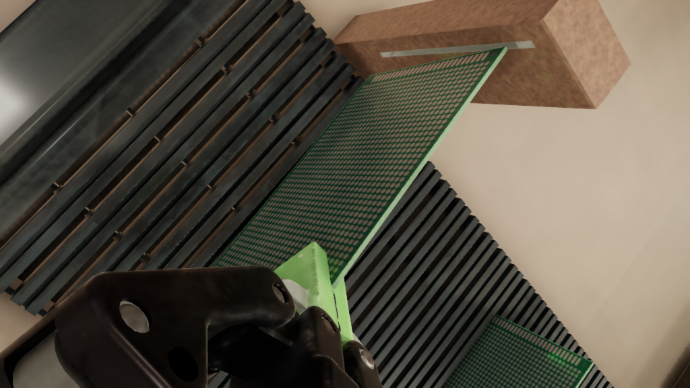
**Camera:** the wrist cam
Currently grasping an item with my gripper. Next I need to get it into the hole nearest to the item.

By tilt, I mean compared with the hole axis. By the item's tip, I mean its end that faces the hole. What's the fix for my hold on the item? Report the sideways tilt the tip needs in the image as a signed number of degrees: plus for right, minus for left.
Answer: 3°
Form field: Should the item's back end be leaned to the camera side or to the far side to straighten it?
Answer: The back end should be leaned 8° to the far side.
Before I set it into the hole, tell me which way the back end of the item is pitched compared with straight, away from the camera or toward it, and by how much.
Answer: Toward the camera by 8°
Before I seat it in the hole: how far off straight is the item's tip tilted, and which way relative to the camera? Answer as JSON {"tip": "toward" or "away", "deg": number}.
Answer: {"tip": "away", "deg": 8}
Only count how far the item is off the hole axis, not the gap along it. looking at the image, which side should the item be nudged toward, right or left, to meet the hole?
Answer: right
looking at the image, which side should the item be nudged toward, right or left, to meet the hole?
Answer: right
